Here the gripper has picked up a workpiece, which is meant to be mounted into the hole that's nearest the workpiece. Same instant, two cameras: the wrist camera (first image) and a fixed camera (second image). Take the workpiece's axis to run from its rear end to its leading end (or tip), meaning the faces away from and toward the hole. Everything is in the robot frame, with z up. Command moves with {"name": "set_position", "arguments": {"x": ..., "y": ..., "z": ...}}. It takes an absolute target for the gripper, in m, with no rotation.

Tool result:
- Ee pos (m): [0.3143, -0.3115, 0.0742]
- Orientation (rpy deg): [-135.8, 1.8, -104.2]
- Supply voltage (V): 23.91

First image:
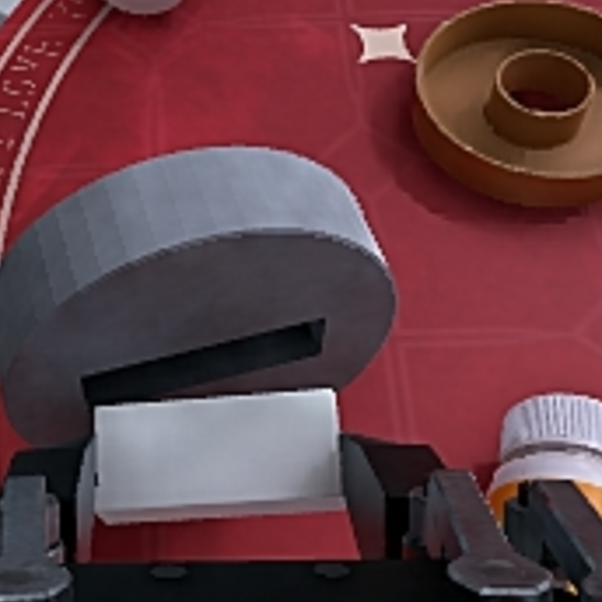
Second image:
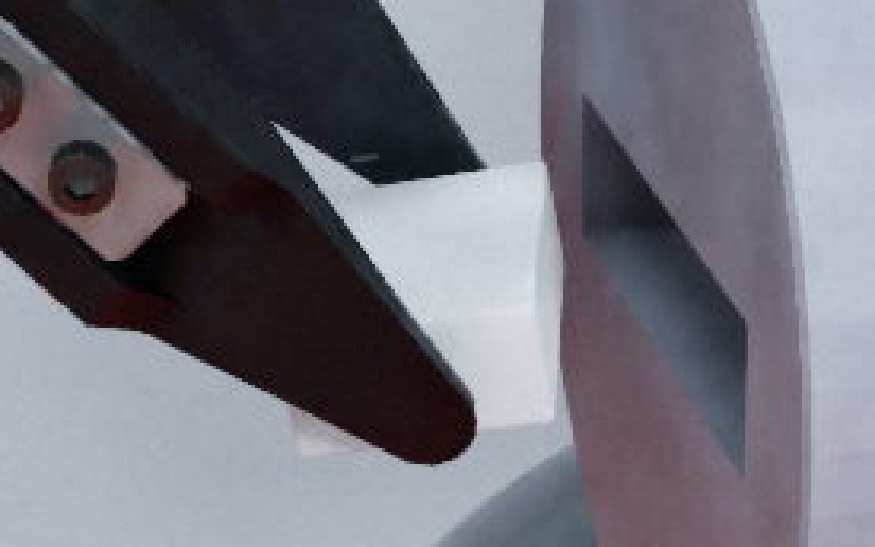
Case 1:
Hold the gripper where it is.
{"name": "set_position", "arguments": {"x": 0.3143, "y": -0.3115, "z": 0.0742}}
